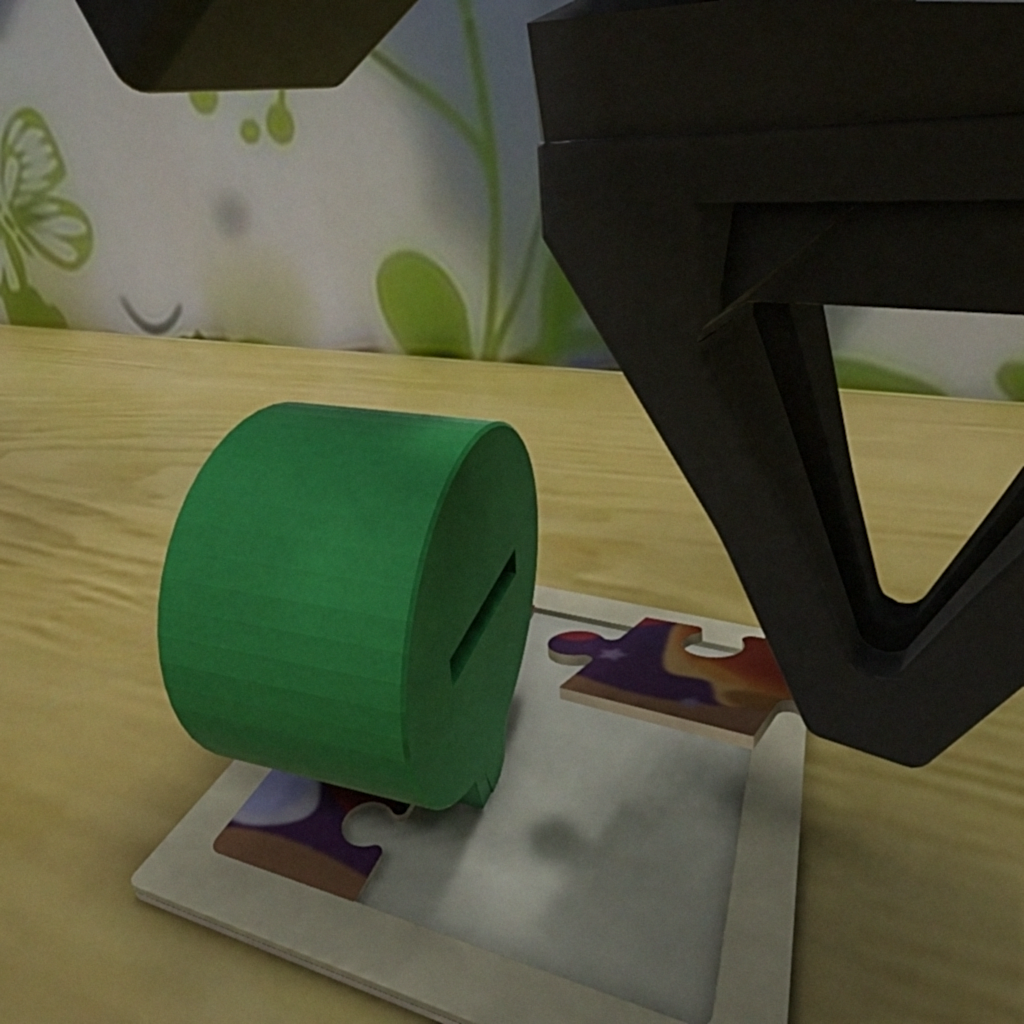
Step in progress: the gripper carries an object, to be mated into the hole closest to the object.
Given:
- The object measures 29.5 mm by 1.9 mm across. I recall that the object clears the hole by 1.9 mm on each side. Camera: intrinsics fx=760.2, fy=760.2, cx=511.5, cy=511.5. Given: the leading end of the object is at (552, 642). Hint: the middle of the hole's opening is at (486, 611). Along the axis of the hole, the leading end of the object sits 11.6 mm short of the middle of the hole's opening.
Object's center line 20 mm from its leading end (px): (659, 665)
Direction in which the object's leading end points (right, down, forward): [-0.81, -0.08, 0.58]
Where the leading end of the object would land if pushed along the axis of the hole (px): (488, 631)
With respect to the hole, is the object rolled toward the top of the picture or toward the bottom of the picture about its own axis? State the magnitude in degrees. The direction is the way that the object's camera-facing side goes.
12.5° up
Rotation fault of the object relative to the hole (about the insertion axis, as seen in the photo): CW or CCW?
CW
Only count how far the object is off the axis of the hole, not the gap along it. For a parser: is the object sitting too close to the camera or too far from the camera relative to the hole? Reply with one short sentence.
It is too far from the camera.
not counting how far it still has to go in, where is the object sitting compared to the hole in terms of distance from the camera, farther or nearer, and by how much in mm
farther, 3.2 mm
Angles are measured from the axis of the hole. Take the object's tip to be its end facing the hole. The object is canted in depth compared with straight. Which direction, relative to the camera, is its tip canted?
Away from the camera
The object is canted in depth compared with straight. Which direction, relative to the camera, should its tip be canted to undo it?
Toward the camera
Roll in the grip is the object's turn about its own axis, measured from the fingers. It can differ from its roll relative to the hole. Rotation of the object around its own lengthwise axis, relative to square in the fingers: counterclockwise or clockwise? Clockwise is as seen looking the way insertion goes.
Clockwise
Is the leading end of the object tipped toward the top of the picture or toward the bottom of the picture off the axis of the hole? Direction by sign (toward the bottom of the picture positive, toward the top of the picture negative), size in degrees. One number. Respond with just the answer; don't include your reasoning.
-1.5
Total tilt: 18.9°
